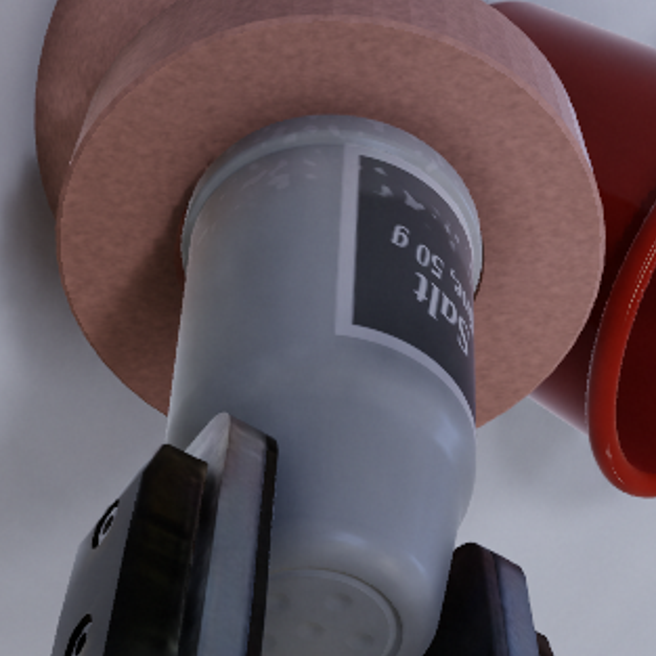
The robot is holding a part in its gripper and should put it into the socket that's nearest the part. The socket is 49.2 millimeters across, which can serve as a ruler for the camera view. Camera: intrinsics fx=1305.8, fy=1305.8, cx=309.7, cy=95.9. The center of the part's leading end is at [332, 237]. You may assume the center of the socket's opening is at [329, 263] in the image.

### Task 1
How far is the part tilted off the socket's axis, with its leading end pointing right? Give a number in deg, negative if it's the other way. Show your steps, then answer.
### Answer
Leading end at [332, 237]
50 mm back along its center line: [318, 476]
If it were straight, that would be at [328, 476]
The difference has a component of 9.7 px left
At about 8.17 px/mm, that's 9.7 / 8.17 = 1.2 mm
Its rear end leans asin(1.2 / 50) = 1° that way, so its leading end points right
Answer: 1
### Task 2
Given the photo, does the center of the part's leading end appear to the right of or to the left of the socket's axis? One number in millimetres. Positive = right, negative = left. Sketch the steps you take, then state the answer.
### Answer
Leading end at [332, 237], socket at [329, 263]
Gap along the axis ≈ 1.6 mm
Pushed straight in, it lands at [332, 231]
Its miss has a component of 2.7 px right
Scale that way ≈ 6.33 px/mm
Offset = 2.7 / 6.33 = 0.4 mm
Answer: 0.4
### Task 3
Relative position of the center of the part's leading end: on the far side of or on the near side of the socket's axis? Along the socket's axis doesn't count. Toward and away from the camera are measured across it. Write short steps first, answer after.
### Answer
Leading end at [332, 237], socket at [329, 263]
Gap along the axis ≈ 1.6 mm
Pushed straight in, it lands at [332, 231]
Its miss has a component of 31.5 px to the near side
Scale that way ≈ 5.16 px/mm
Offset = 31.5 / 5.16 = 6.1 mm
Answer: Near side
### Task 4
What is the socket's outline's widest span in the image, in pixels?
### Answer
309
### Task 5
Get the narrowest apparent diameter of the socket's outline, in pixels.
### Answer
250
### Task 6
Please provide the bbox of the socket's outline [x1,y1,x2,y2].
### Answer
[174, 130, 483, 381]
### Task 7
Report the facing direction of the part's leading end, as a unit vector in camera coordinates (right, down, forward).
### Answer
[0.05, -0.49, 0.87]
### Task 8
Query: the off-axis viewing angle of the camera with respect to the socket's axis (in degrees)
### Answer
37
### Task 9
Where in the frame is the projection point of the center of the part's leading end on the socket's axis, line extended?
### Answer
[328, 269]
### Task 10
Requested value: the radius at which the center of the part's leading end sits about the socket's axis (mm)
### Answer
6.1
